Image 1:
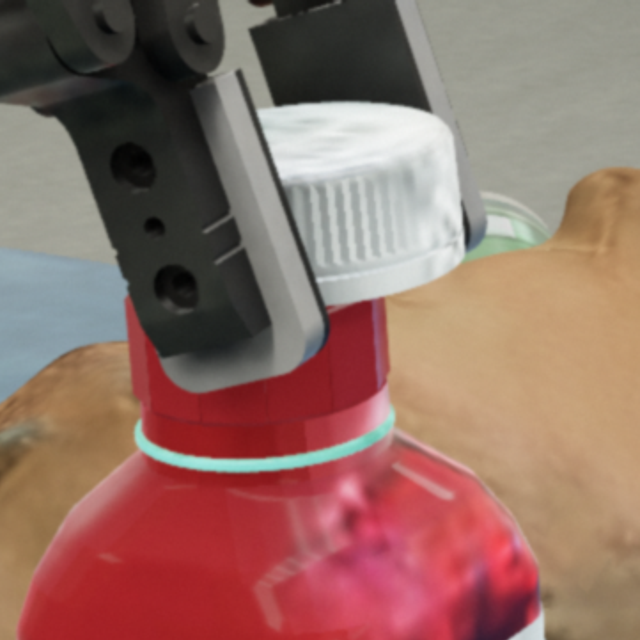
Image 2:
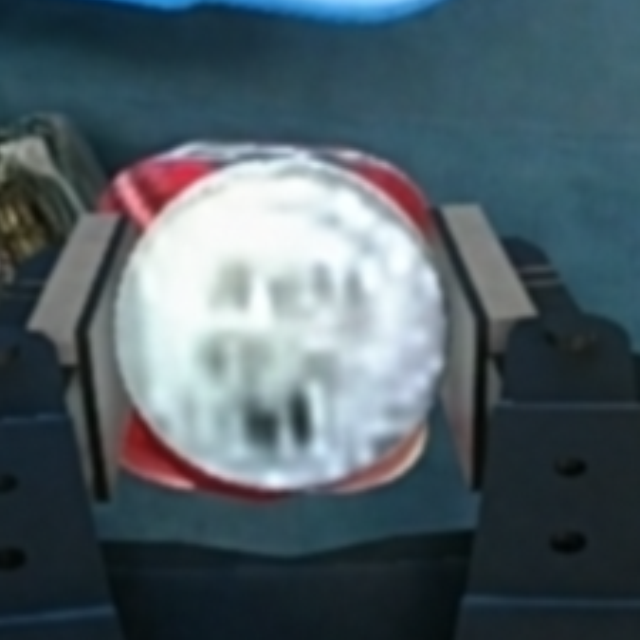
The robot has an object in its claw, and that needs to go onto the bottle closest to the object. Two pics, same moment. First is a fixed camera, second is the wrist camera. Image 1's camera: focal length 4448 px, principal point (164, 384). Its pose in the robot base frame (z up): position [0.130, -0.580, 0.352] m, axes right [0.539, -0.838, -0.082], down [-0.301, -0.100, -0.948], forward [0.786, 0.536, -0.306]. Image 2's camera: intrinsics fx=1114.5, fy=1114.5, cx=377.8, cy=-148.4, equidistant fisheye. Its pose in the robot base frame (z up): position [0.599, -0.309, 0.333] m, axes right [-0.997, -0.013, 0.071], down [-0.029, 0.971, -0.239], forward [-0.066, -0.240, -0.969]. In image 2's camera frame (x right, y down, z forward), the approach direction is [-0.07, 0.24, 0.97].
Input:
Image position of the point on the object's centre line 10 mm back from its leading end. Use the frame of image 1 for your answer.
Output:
(304, 189)
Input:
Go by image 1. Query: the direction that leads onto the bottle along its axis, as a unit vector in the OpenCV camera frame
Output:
[0.08, 0.95, 0.31]
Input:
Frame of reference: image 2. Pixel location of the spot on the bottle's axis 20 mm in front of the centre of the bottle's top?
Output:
(247, 424)
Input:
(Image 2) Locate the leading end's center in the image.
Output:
(284, 309)
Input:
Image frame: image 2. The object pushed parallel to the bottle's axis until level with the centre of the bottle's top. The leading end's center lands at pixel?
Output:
(284, 302)
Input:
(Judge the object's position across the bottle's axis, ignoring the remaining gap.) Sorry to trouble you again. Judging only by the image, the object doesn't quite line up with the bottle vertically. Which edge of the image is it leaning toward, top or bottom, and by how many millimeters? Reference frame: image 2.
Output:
Top, 11.7 mm
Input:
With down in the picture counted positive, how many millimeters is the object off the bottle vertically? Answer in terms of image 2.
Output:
-11.7 mm
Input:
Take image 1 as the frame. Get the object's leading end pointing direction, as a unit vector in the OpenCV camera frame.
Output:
[0.10, 0.95, 0.30]
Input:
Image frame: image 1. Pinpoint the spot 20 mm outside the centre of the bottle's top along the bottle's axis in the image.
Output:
(242, 141)
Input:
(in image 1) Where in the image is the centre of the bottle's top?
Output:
(254, 287)
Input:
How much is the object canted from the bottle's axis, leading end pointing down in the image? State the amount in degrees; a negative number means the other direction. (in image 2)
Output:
-1
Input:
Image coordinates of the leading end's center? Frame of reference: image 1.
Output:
(311, 263)
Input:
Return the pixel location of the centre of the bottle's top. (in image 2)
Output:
(253, 385)
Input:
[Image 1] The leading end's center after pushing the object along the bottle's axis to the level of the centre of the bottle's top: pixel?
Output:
(314, 304)
